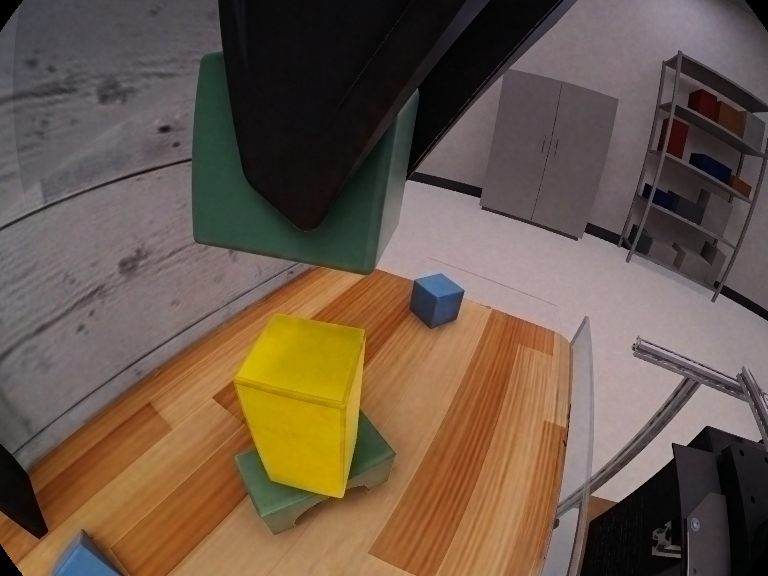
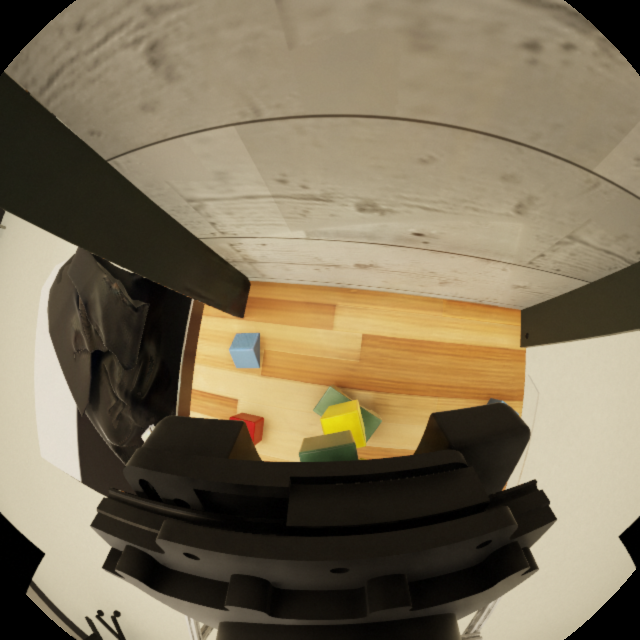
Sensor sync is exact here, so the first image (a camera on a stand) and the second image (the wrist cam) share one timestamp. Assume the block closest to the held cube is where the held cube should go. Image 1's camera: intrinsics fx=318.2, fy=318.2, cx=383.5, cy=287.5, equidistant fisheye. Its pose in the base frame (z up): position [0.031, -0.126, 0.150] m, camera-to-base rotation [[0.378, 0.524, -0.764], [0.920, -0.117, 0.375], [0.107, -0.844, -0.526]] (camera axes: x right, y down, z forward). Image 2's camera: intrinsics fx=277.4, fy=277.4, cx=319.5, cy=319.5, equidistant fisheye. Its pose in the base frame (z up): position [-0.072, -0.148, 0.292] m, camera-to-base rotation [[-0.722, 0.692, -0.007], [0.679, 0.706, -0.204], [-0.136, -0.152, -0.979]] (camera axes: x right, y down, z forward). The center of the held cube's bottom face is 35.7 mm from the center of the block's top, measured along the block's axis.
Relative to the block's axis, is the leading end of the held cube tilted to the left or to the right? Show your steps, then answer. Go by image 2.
Leading end at x=331, y=455
10 mm back along its center line: x=331, y=461
If it were straight, that would be at x=329, y=461
The difference has a component of 1.9 px to the right
At about 1.75 px/mm, that's 1.9 / 1.75 = 1.1 mm
Its tail end leans asin(1.1 / 10) = 6° that way, so its leading end points to the left
=> left

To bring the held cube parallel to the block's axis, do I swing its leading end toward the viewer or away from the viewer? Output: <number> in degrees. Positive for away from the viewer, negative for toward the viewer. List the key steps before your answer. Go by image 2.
Leading end at x=331, y=455
10 mm back along its center line: x=331, y=461
If it were straight, that would be at x=329, y=461
The difference has a component of 0.5 px toward the viewer
At about 1.57 px/mm, that's 0.5 / 1.57 = 0.3 mm
Its tail end leans asin(0.3 / 10) = 2° that way, so its leading end points away from the viewer
=> -2

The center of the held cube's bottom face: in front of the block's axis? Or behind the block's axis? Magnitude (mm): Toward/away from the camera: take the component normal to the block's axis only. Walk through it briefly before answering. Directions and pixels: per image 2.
Image 2: leading end at x=331, y=455, block at x=343, y=432
Image 1: leading end at x=308, y=233, block at x=303, y=352
Let g be the gap along the axis, d the offset away from image 2's camera, and s the offset to the right in image 2
s ≈ -3.6 mm
In image 2 it looks 15.6 mm out along the axis: 0.26 g + 0.97 d + 0.03 s = 15.6
In image 1 it looks 20.6 mm out along the axis: 0.72 g - 0.52 d + 0.46 s = 20.6
Solving: g = 35.7 mm, d = 6.6 mm
=> behind, 6.6 mm

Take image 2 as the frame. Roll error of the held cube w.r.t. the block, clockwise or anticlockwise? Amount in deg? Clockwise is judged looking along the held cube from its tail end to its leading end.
clockwise, 3°
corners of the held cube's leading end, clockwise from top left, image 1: x=190, y=245, x=274, y=207, x=398, y=227, x=372, y=280
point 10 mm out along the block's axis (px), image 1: x=301, y=321
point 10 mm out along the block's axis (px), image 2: x=342, y=436
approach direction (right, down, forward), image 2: [0.14, 0.15, 0.98]
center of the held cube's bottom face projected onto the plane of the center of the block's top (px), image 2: x=335, y=440
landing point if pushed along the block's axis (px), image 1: x=312, y=372
